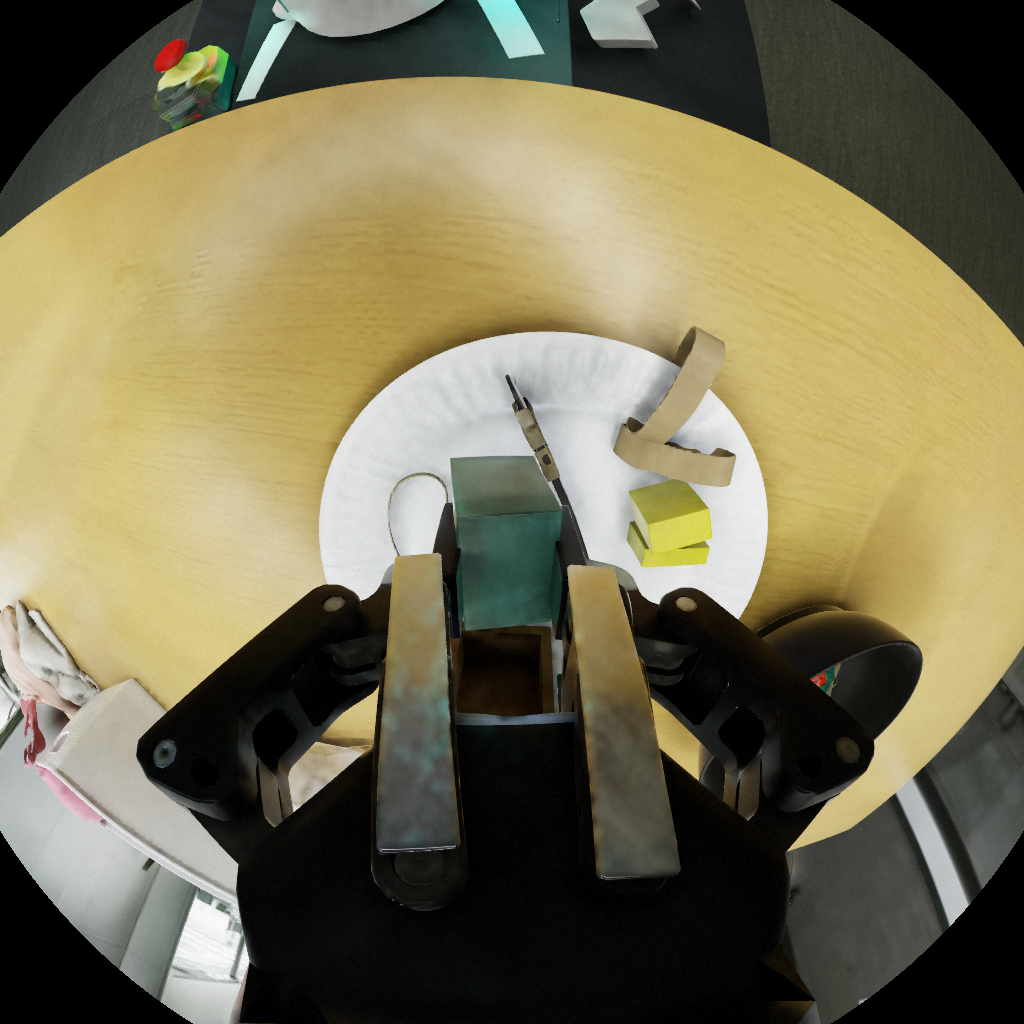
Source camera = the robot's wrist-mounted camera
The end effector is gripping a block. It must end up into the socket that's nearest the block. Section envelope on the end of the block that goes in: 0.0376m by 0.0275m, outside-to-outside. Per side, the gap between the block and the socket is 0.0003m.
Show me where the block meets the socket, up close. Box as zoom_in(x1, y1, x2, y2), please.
zoom_in(270, 400, 700, 830)
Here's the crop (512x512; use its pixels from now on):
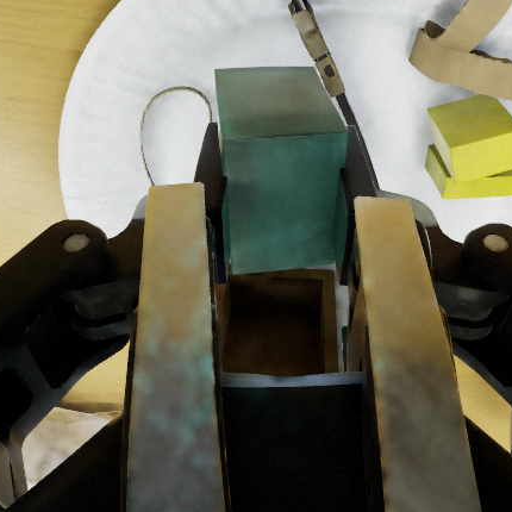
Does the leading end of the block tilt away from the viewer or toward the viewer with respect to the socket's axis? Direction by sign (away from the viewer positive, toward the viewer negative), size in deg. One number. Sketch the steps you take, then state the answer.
If it were straight, the block would be seen about 53° from end-on
It's seen about 50° from end-on
Its tail end leans 53 - 50 = 3° toward the viewer, so its leading end points away from the viewer
=> 3
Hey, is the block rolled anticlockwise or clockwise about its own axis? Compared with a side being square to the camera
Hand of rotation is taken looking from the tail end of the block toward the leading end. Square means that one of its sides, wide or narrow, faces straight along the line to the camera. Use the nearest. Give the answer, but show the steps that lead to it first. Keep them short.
Across its leading end, its midline runs from (225, 229) to (320, 221)
Square to the camera, that would run from (225, 225) to (321, 226)
So it's rolled about 8° anticlockwise
=> Anticlockwise
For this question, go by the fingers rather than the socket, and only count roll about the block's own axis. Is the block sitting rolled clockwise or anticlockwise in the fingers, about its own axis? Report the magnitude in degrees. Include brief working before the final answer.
Across its leading end, its midline runs from (225, 229) to (320, 221)
Square in the fingers, that would run from (225, 225) to (321, 225)
So it's rolled about 8° anticlockwise
=> 8° anticlockwise
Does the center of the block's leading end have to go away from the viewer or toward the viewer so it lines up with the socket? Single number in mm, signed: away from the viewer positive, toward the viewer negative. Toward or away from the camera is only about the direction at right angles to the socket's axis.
-22.4
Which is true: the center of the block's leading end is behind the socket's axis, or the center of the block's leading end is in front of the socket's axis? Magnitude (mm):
22.4 mm behind
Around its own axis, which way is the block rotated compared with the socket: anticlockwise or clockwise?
Anticlockwise
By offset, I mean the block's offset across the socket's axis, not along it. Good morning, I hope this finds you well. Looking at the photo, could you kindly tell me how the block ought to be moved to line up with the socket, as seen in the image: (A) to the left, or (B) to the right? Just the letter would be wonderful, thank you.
A
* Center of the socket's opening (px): (271, 324)
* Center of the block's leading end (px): (273, 225)
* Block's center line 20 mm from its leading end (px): (273, 166)
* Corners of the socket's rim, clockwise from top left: (228, 274), (323, 278), (325, 384), (207, 377)
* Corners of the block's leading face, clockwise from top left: (221, 190), (308, 184), (336, 267), (230, 277)
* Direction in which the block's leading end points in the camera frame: [-0.02, 0.87, 0.49]
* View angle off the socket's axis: 42°
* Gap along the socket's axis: 16.5 mm
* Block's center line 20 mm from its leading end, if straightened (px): (273, 164)
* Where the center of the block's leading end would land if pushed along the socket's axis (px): (273, 269)
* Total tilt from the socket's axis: 3°
